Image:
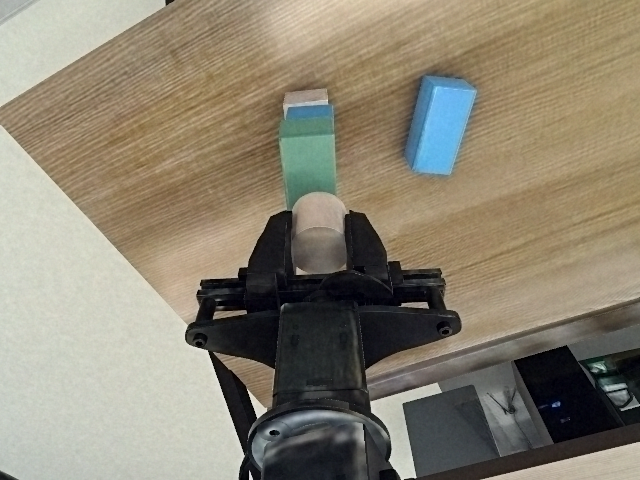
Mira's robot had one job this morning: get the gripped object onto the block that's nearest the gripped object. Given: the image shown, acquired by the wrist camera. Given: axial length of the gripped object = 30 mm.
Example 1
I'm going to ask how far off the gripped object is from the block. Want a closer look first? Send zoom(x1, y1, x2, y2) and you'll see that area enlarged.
zoom(220, 60, 440, 280)
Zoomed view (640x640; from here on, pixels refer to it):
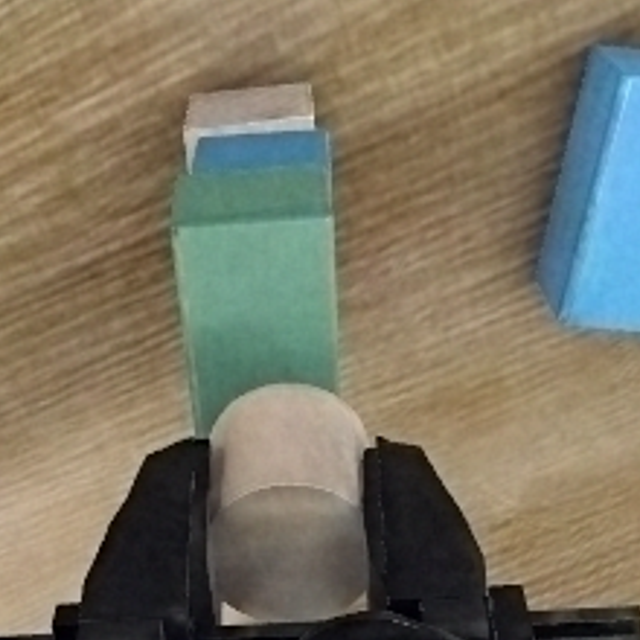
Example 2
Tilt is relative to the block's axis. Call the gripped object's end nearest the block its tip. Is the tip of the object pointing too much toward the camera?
Yes
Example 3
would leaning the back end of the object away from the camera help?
no
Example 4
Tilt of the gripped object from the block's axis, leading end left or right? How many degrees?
0°
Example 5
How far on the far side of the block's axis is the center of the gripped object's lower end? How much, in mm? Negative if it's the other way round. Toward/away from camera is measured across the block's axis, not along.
+1.4
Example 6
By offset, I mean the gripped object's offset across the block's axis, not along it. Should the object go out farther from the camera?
No
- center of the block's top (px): [263, 371]
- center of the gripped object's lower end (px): [288, 451]
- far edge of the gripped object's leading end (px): [288, 515]
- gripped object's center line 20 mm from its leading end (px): [289, 519]
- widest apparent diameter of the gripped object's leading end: 161 px
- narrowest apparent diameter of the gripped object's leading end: 133 px
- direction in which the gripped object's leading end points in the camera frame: [-0.01, -0.61, 0.79]
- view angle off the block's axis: 27°
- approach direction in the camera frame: [-0.01, -0.57, 0.82]
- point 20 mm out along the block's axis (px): [262, 422]
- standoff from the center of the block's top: 27.9 mm
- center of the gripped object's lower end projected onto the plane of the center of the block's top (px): [287, 378]
